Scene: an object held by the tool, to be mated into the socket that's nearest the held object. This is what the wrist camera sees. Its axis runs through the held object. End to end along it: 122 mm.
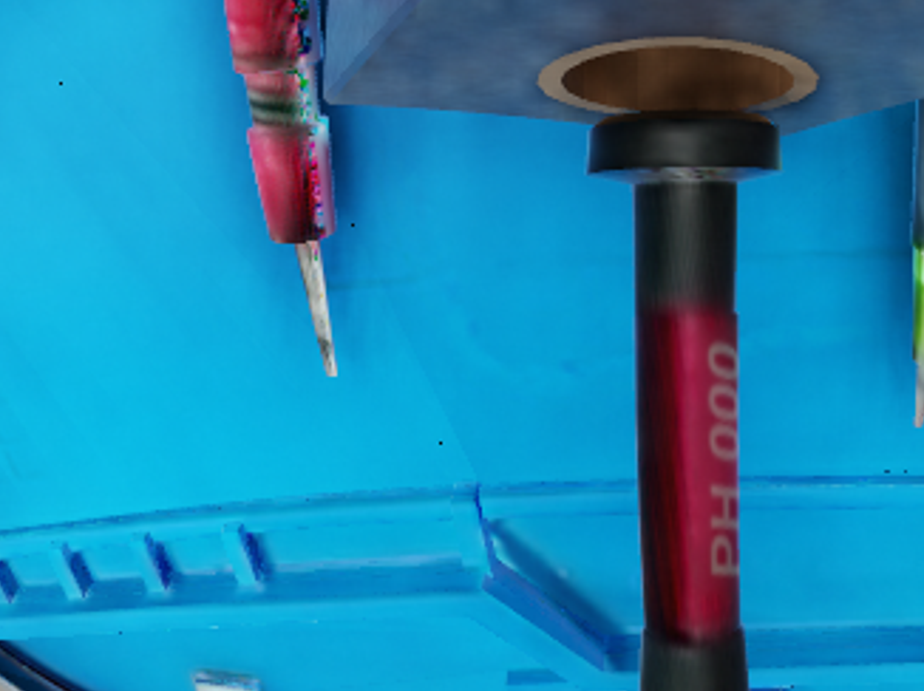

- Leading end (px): (683, 118)
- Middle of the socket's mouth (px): (677, 82)
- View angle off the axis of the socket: 73°
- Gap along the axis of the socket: 1.8 mm
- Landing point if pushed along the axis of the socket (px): (683, 96)
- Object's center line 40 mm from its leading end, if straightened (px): (685, 634)
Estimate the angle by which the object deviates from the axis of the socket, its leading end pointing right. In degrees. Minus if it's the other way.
-1
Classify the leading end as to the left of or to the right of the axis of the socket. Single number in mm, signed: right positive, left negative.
0.4
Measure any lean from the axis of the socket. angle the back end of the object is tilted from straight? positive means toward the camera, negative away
-9°
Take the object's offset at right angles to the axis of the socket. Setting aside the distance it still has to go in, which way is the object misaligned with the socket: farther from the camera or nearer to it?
Farther
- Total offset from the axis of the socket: 3.6 mm
